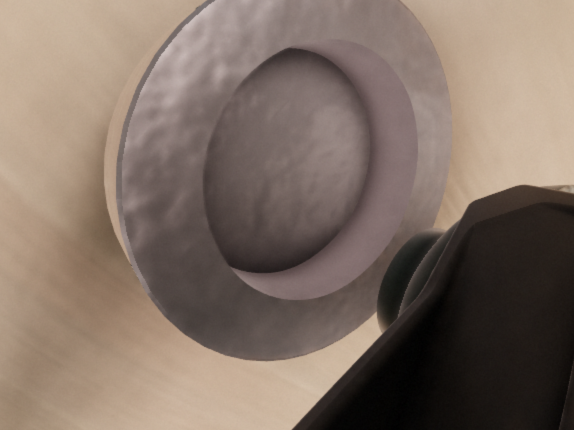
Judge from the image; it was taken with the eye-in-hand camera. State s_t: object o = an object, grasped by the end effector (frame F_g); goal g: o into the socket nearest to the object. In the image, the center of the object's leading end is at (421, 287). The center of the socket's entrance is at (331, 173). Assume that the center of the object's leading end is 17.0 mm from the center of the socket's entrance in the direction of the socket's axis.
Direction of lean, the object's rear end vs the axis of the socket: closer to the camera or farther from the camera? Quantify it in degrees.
0°
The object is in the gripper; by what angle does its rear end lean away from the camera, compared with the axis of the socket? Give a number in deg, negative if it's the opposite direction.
0
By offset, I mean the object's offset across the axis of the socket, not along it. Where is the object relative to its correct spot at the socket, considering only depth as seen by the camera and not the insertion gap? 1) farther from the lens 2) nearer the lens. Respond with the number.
1
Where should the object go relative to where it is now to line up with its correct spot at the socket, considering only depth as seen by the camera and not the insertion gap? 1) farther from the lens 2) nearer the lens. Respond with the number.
2
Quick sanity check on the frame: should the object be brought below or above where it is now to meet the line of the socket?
Above
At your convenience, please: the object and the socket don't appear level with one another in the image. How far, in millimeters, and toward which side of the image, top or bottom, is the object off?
Toward the bottom, 19.0 mm
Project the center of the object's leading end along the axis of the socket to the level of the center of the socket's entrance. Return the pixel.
(377, 267)
